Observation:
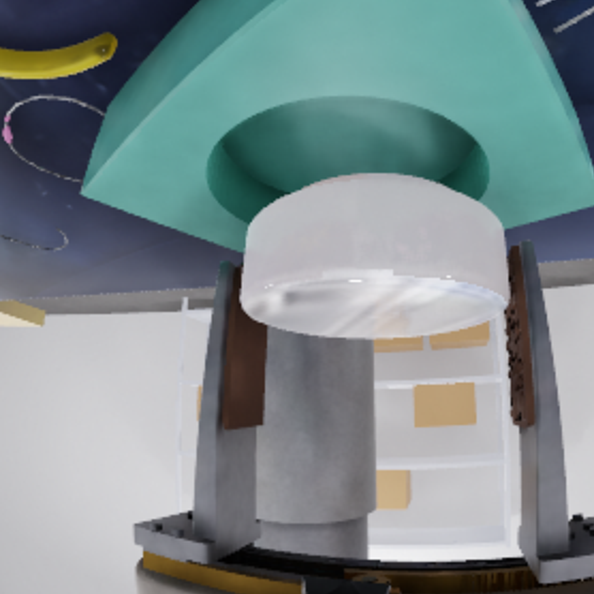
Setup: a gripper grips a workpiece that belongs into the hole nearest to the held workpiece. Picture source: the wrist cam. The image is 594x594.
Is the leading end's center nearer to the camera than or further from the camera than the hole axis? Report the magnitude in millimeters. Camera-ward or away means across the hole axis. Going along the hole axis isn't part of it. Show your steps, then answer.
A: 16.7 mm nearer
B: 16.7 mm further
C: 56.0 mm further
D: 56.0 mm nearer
Leading end at [375, 224], hole at [347, 190]
Gap along the axis ≈ 3.1 mm
Pushed straight in, it lands at [375, 215]
Its miss has a component of 25.5 px further from the camera
Scale that way ≈ 1.53 px/mm
Offset = 25.5 / 1.53 = 16.7 mm
So: B
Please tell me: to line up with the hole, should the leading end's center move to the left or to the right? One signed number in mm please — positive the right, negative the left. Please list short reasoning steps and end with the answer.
Leading end at [375, 224], hole at [347, 190]
Gap along the axis ≈ 3.1 mm
Pushed straight in, it lands at [375, 215]
Its miss has a component of 27.4 px to the right
Scale that way ≈ 3.32 px/mm
Offset = 27.4 / 3.32 = 8.3 mm
So: -8.3
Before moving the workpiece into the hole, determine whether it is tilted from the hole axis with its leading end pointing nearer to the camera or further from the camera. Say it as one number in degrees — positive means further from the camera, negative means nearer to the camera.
+1
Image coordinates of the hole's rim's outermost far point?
[351, 243]
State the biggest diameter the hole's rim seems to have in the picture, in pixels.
284
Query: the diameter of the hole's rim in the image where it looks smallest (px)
148
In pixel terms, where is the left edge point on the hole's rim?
[212, 195]
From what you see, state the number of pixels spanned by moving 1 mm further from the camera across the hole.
1.7
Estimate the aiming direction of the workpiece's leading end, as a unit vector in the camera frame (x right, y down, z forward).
[0.00, -0.94, 0.34]
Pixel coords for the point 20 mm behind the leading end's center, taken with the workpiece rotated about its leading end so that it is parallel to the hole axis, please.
[377, 285]
